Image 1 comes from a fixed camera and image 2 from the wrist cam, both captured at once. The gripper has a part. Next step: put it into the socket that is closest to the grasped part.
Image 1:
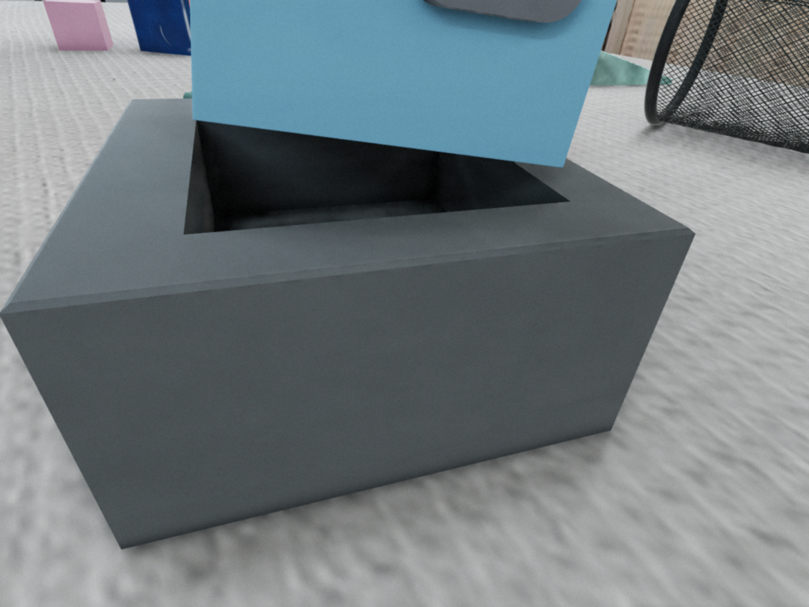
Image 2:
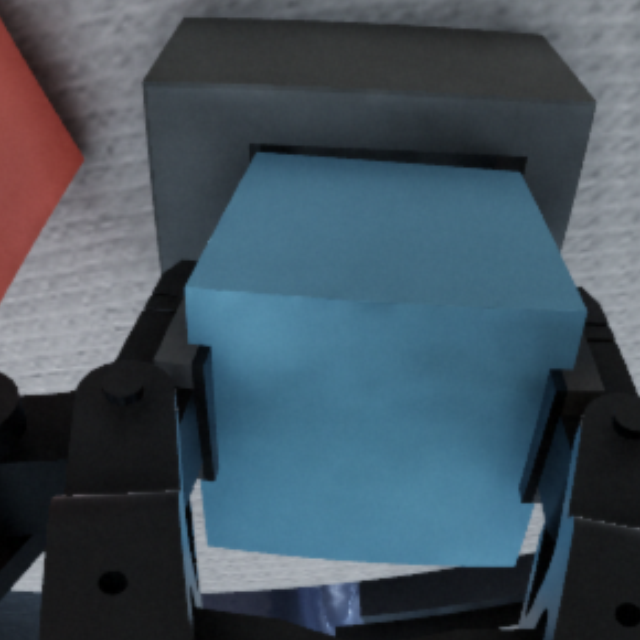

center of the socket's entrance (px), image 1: (355, 153)
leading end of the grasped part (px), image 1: (359, 115)
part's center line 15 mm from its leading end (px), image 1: (372, 15)
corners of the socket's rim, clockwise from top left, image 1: (196, 119), (442, 113), (572, 201), (181, 234)
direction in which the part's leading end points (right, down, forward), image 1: [-0.18, 0.88, 0.45]
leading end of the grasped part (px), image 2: (379, 280)
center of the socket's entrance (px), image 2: (379, 264)
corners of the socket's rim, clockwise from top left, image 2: (248, 143), (528, 155), (483, 357), (254, 352)
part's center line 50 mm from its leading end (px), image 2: (372, 451)
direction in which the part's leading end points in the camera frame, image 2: [0.07, -0.34, 0.94]
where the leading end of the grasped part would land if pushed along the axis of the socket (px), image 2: (377, 261)
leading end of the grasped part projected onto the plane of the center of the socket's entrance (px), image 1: (359, 152)

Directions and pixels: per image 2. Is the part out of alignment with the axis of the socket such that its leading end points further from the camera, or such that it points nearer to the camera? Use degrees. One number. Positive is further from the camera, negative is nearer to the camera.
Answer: 10

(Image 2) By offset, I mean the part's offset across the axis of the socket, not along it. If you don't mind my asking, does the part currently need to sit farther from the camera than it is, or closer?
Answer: farther

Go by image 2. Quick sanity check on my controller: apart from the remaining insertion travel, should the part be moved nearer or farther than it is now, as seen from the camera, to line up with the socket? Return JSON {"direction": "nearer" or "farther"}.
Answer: {"direction": "farther"}

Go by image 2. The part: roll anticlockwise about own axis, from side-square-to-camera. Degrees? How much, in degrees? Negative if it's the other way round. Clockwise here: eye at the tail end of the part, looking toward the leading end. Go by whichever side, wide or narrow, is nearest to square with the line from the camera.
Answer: -2
